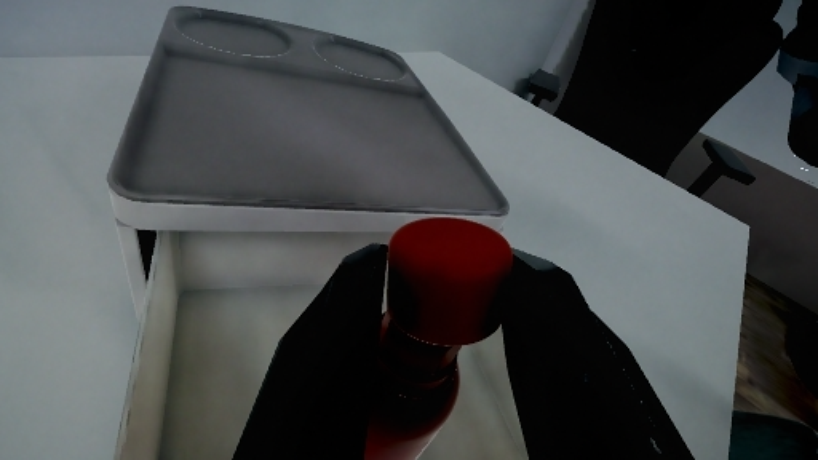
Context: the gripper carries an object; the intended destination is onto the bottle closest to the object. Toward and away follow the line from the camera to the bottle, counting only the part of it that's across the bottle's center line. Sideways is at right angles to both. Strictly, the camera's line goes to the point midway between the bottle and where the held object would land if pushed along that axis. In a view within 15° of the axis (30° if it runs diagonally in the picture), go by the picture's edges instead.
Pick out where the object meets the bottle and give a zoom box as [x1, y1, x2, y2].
[310, 180, 590, 460]
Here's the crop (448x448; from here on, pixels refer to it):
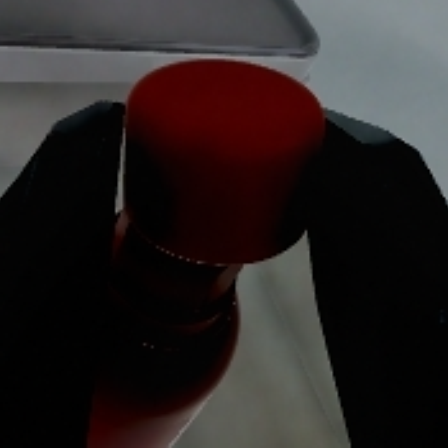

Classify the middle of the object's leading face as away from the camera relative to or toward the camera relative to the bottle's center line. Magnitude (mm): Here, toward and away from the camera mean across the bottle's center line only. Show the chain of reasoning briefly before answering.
Lower end at (215, 202), bottle at (195, 209)
Gap along the axis ≈ 9.7 mm
Pushed straight on, it lands at (196, 236)
Its miss has a component of 23.0 px toward the camera
Scale that way ≈ 4.21 px/mm
Offset = 23.0 / 4.21 = 5.5 mm
Final answer: Toward, 5.5 mm

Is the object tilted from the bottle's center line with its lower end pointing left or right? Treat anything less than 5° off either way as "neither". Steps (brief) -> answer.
Lower end at (215, 202)
20 mm back along its center line: (225, 94)
If it were straight, that would be at (262, 118)
The difference has a component of 43.4 px left
At about 6.78 px/mm, that's 43.4 / 6.78 = 6.4 mm
Its upper end leans asin(6.4 / 20) = 19° that way, so its lower end points right
Final answer: Right

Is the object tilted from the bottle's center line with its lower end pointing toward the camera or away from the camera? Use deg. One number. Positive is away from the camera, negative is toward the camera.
-7

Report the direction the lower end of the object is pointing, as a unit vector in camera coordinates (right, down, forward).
[-0.04, 0.90, 0.43]
